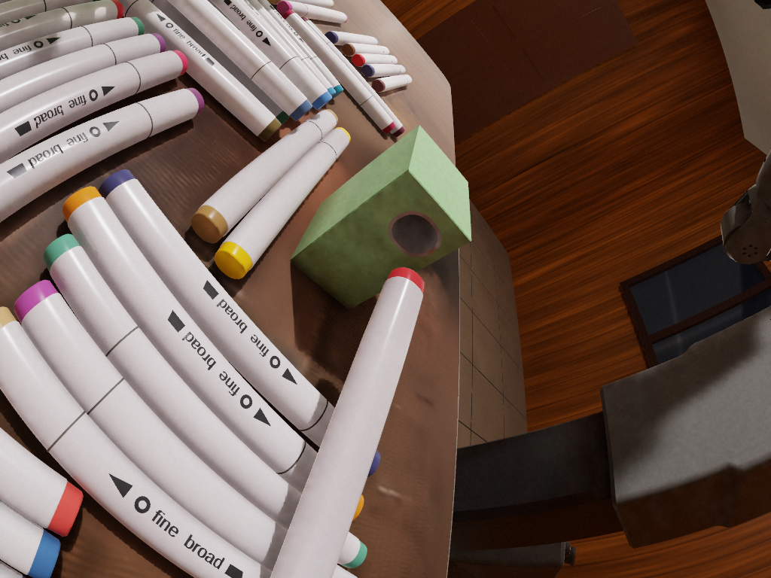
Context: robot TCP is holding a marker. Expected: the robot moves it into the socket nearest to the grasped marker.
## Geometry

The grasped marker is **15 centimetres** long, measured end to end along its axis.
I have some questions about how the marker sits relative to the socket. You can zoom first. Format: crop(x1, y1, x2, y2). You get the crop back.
crop(270, 160, 550, 440)
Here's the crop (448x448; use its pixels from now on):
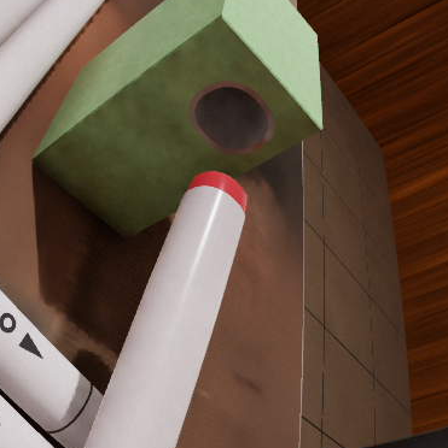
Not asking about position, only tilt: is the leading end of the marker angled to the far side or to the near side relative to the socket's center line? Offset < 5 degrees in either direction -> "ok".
near side
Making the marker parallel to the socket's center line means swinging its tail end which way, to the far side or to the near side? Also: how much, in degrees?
9.5 degrees to the near side
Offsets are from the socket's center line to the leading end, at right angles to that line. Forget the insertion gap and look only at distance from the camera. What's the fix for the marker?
Move it toward the camera.
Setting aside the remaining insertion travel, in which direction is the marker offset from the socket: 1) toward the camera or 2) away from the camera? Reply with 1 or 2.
2
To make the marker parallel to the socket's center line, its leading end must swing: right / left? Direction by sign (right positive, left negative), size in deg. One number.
-7.5
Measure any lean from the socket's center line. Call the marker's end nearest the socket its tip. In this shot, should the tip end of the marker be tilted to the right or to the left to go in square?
It should be tilted to the left.
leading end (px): (220, 189)
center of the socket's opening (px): (231, 119)
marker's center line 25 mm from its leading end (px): (190, 277)
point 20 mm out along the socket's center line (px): (223, 169)
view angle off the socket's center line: 35.5 degrees
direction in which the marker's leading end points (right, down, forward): [0.29, -0.77, 0.57]
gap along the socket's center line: 18 mm
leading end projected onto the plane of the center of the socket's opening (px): (227, 143)
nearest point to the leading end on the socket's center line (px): (224, 165)
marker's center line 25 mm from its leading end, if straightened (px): (207, 269)
